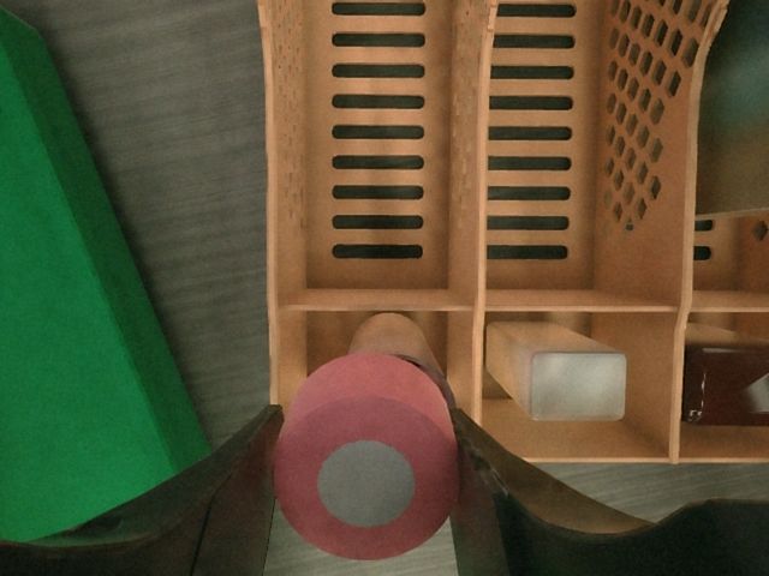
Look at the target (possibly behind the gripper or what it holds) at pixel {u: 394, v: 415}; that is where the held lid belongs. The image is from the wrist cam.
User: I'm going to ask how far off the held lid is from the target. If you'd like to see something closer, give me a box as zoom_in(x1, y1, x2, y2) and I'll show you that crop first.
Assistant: zoom_in(210, 250, 490, 530)
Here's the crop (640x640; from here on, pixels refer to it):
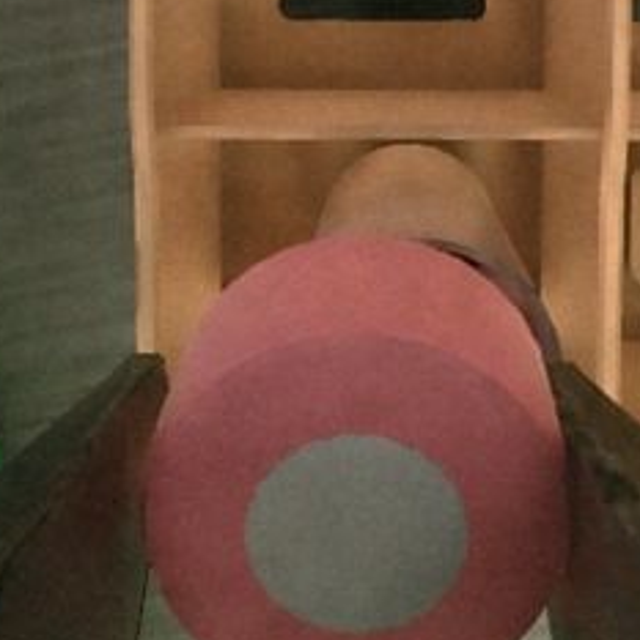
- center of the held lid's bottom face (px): [362, 410]
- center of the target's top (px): [421, 378]
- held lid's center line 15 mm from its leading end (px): [359, 479]
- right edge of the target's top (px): [565, 374]
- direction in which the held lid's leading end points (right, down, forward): [-0.01, -0.22, 0.98]
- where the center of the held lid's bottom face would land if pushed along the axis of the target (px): [367, 338]
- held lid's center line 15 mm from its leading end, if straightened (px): [360, 459]

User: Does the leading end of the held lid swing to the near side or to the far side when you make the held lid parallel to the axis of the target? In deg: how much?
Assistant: 9 degrees to the far side

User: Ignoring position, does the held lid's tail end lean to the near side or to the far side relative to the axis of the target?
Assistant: far side

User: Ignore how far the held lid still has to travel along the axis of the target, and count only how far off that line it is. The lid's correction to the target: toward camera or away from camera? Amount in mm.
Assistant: Away from camera, 6.1 mm.

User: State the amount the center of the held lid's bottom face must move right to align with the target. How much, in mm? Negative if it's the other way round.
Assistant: 7.8
